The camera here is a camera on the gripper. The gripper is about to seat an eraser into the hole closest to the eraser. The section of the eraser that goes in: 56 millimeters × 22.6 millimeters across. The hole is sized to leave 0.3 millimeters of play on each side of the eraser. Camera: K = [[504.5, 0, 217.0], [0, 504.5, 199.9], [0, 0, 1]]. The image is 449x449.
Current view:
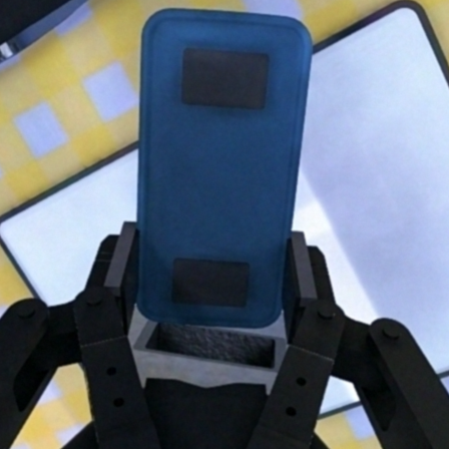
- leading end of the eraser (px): (207, 313)
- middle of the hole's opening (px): (212, 343)
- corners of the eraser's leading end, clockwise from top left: (154, 296), (261, 303), (266, 331), (147, 324)
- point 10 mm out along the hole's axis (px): (214, 324)
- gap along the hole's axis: 25.5 mm
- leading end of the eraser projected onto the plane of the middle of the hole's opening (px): (202, 367)
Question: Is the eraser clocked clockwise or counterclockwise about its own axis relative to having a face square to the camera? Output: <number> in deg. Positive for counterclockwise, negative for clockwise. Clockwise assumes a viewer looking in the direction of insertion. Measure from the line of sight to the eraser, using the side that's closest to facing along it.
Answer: +1
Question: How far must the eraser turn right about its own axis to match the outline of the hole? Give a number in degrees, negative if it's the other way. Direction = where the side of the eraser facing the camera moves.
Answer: -8
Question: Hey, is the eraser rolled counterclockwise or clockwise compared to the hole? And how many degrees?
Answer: counterclockwise, 8 deg
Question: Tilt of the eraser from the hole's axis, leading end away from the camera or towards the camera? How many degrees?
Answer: towards, 1 deg
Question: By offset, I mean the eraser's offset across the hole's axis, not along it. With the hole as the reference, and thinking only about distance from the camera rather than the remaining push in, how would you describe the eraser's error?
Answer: Closer to the camera than the target
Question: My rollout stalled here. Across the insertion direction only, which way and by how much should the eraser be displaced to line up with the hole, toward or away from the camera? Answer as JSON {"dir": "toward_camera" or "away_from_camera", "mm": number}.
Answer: {"dir": "away_from_camera", "mm": 18.0}
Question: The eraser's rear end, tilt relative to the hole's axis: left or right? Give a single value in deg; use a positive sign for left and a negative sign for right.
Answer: +1
